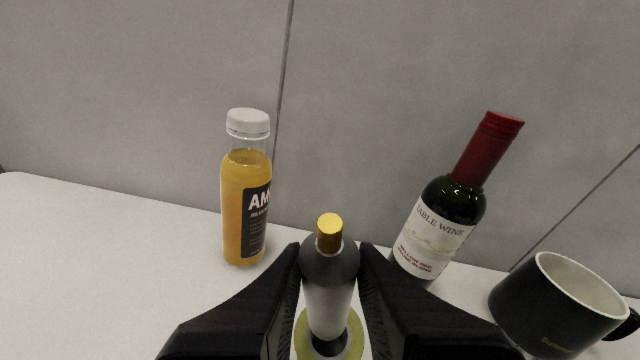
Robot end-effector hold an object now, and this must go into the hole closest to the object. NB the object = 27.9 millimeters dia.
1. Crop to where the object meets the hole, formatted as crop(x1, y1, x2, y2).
crop(250, 230, 380, 360)
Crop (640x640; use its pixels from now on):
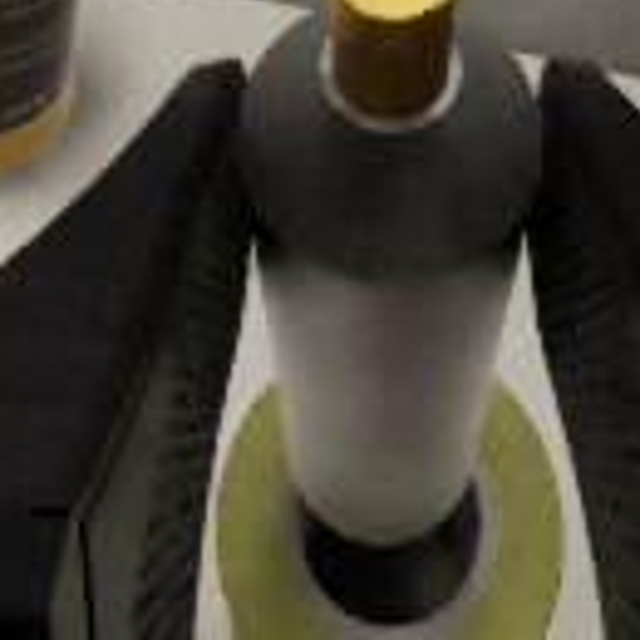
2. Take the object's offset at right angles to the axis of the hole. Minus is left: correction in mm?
1.5 mm
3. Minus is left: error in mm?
-1.5 mm
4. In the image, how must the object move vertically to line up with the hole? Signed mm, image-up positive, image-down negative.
-6.9 mm
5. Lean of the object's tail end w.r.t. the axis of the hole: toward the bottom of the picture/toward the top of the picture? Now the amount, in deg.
0 degrees
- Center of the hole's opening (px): [389, 513]
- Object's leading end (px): [380, 437]
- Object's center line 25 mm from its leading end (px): [382, 384]
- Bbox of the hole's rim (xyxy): [297, 412, 480, 627]
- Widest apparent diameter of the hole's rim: 216 px
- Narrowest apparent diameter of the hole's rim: 183 px
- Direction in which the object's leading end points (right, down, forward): [0.01, 0.71, 0.70]
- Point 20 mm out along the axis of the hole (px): [392, 480]
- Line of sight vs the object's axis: 14 degrees
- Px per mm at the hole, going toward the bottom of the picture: 7.5
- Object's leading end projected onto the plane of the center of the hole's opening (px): [378, 463]
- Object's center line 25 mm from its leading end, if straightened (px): [384, 385]
